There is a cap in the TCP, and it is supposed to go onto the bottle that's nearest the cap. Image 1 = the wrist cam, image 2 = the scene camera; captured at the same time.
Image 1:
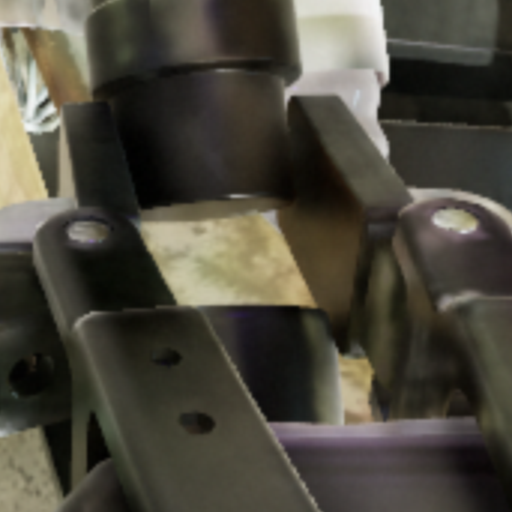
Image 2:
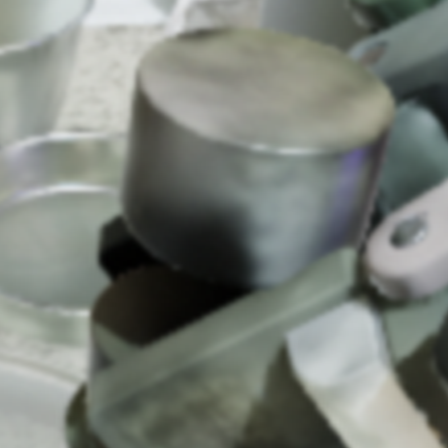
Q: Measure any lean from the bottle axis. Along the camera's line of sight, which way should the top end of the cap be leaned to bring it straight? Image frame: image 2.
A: Toward the camera

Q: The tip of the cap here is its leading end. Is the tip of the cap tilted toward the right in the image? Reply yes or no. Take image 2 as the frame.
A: no

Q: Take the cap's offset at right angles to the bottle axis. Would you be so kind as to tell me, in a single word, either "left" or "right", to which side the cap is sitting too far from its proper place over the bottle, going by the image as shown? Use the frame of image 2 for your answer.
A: right

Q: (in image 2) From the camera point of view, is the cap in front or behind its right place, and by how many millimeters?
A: Behind, 1.5 mm

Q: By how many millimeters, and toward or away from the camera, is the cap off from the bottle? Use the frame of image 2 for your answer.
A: 1.5 mm away from the camera.
